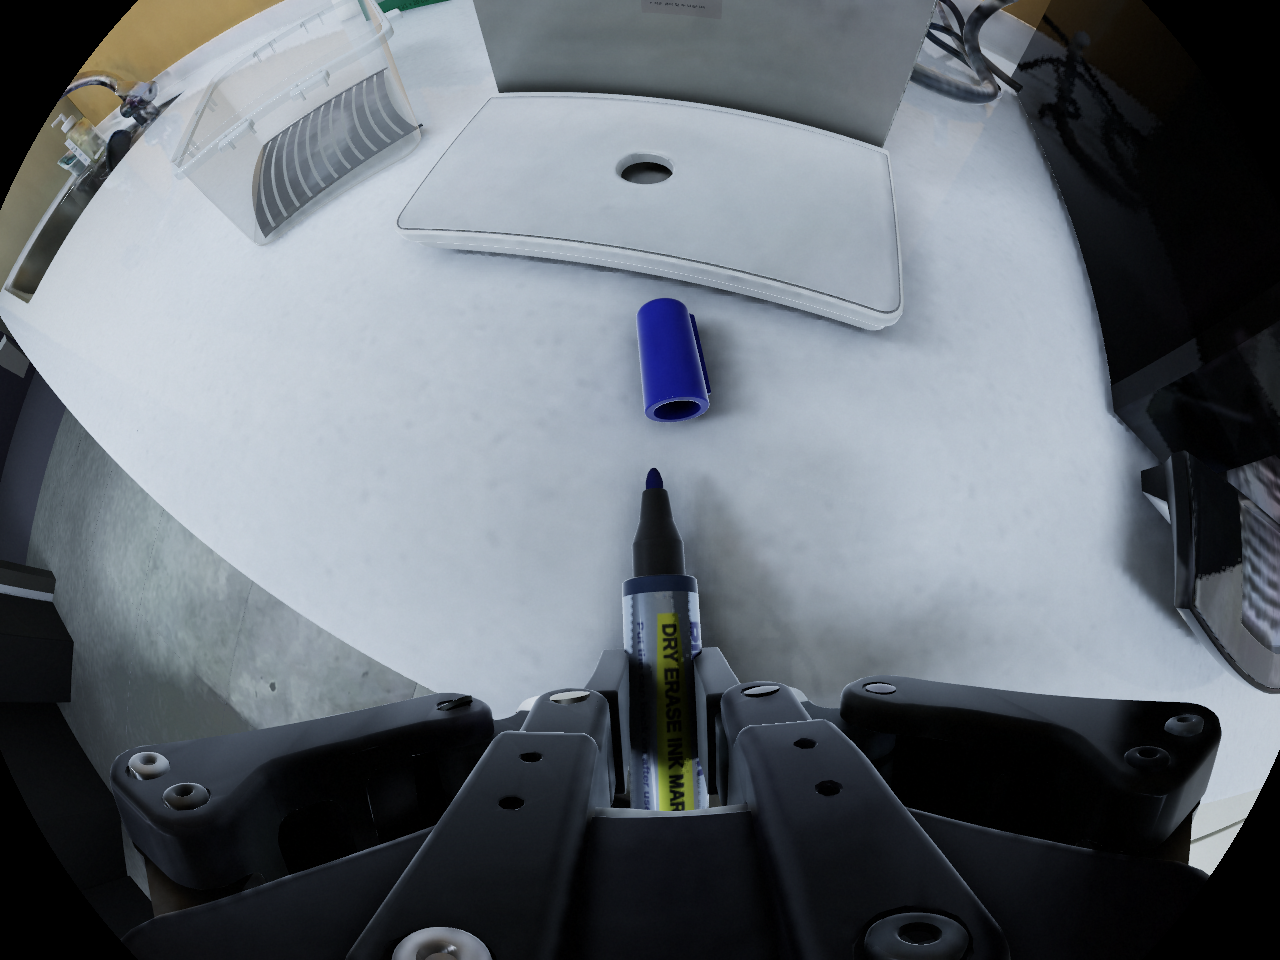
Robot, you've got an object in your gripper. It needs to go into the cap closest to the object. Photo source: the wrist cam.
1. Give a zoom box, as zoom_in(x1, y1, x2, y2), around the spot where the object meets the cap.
zoom_in(490, 360, 710, 580)
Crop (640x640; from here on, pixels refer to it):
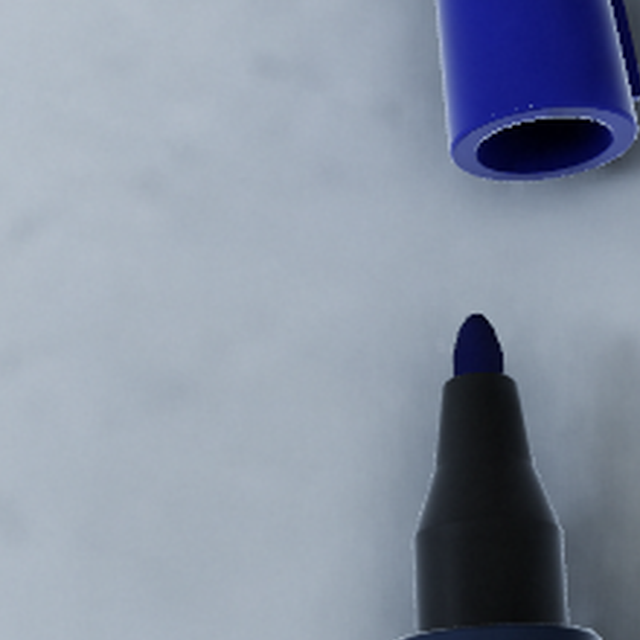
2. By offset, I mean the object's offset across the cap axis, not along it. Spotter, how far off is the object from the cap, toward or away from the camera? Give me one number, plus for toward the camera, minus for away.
+3.3 mm
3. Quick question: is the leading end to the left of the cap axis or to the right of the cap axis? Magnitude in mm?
left, 8.6 mm
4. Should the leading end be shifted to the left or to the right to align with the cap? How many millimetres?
right, 8.6 mm
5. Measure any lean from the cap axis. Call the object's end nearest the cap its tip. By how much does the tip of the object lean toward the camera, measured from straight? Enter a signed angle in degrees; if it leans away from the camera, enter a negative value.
-7°
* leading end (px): [475, 314]
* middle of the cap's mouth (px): [544, 146]
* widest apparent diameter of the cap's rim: 139 px
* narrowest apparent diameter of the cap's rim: 53 px
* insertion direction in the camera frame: [-0.11, -0.96, 0.26]
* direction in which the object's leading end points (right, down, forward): [-0.04, -0.93, 0.37]
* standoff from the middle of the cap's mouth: 16.9 mm
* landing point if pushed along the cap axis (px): [454, 145]
